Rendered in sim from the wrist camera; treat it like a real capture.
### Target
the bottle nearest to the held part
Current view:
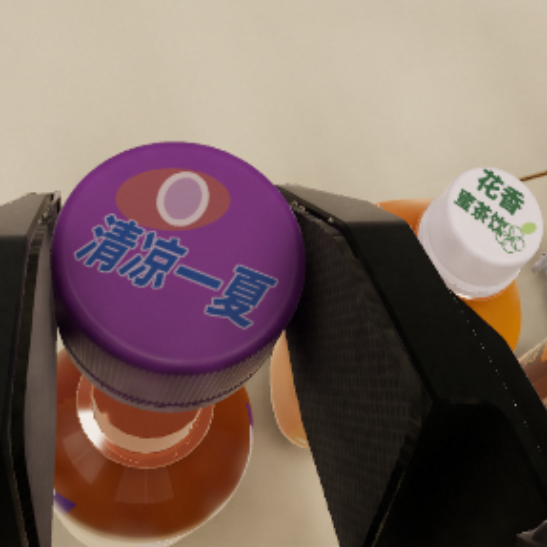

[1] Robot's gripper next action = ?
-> Shift the held part 0.8 mm to the right and 6.1 mm toward the top of the picture. Then push it straight on.
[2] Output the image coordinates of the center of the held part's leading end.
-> [167, 304]
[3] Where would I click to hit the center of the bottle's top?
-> [149, 381]
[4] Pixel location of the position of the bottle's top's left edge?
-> [90, 381]
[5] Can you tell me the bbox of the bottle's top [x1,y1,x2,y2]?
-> [91, 327, 207, 438]
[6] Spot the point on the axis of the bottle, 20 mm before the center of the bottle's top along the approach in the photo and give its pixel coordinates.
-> [154, 352]
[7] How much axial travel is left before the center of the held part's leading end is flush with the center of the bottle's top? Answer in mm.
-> 59.6 mm
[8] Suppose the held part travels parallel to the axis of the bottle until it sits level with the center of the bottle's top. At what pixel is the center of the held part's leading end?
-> [146, 410]
